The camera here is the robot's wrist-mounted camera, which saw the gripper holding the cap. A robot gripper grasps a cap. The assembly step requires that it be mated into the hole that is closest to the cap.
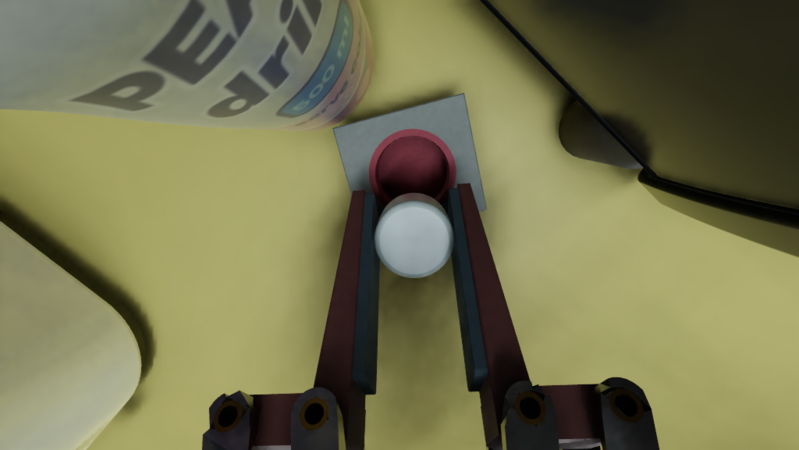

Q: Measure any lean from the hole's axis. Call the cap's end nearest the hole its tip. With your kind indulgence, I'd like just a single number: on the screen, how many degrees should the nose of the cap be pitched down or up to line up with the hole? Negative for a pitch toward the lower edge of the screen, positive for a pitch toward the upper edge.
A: +2°

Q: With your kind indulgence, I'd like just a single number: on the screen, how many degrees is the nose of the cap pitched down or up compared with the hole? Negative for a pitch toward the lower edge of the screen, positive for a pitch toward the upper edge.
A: -2°

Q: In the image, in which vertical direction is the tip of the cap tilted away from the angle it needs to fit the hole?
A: Down

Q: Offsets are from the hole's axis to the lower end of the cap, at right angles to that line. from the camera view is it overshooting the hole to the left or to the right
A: to the right

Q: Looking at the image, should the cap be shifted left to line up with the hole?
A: Yes

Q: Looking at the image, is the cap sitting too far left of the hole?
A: No

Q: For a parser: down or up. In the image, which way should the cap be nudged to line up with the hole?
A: up

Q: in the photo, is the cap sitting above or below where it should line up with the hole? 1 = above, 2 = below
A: 2

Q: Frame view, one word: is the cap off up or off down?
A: down
